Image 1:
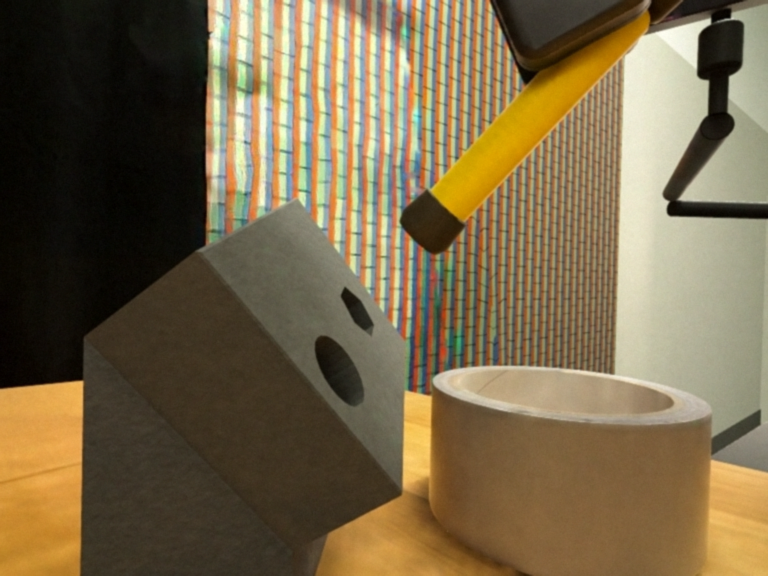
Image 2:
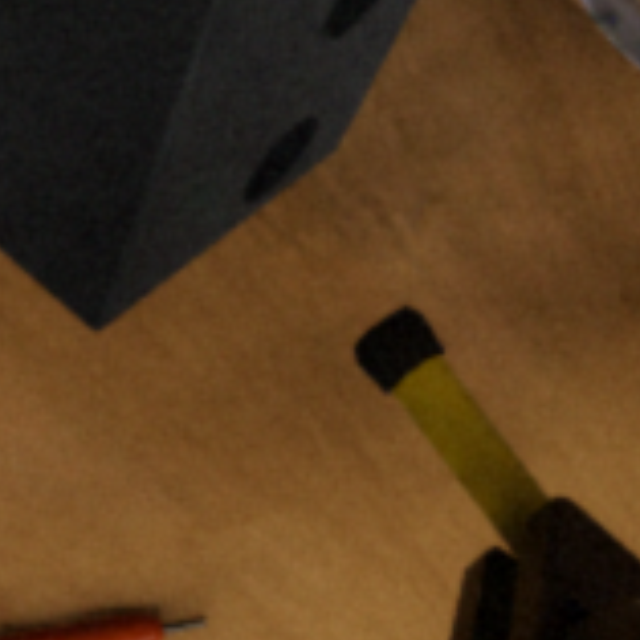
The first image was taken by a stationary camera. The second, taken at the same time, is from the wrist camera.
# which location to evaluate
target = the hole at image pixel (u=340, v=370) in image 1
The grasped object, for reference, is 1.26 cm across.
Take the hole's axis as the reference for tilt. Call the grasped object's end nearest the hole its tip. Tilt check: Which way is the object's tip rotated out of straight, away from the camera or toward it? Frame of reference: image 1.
The tip is rotated 7° away from the camera.
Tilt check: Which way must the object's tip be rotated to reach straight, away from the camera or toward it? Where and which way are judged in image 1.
The tip must be rotated 7° toward the camera.
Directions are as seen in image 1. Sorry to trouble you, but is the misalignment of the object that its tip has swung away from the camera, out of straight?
Yes
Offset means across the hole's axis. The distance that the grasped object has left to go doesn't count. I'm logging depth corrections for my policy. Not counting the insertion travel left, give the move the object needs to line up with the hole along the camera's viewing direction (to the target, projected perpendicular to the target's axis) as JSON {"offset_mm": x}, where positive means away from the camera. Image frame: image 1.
{"offset_mm": 2.5}
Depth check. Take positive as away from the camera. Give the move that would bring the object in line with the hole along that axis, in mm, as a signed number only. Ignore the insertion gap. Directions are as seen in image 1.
+2.5
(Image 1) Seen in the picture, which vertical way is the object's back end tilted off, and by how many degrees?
Up, 12°
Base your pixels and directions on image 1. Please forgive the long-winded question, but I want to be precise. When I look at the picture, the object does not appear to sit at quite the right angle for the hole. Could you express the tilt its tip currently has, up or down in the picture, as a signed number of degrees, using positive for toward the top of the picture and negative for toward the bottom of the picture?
-12°
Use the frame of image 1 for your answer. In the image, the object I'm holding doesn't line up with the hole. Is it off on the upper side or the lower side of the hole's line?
upper
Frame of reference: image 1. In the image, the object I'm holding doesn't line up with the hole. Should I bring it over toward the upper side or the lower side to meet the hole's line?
lower
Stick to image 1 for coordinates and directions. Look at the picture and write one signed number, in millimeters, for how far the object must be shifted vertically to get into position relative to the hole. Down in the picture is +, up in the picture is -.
+15.5 mm
